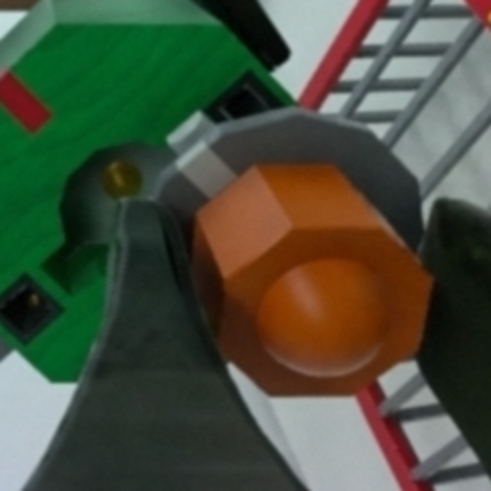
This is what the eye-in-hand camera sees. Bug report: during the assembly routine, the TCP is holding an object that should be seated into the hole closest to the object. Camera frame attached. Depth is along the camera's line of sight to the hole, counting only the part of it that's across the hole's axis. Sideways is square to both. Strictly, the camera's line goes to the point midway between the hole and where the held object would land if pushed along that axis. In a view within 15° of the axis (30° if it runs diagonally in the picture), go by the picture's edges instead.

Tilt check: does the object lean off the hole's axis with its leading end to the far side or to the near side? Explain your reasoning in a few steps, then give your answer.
Leading end at (251, 190)
30 mm back along its center line: (318, 306)
If it were straight, that would be at (317, 275)
The difference has a component of 30.0 px to the far side
At about 7.19 px/mm, that's 30.0 / 7.19 = 4.2 mm
Its back end leans asin(4.2 / 30) = 8° that way, so its leading end points to the near side
Final answer: near side

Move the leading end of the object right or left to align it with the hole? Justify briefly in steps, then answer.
Leading end at (251, 190), hole at (133, 212)
Gap along the axis ≈ 7.0 mm
Pushed straight in, it lands at (240, 175)
Its miss has a component of 111.9 px right
Scale that way ≈ 5.88 px/mm
Offset = 111.9 / 5.88 = 19.0 mm
Final answer: left
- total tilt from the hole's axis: 9 degrees
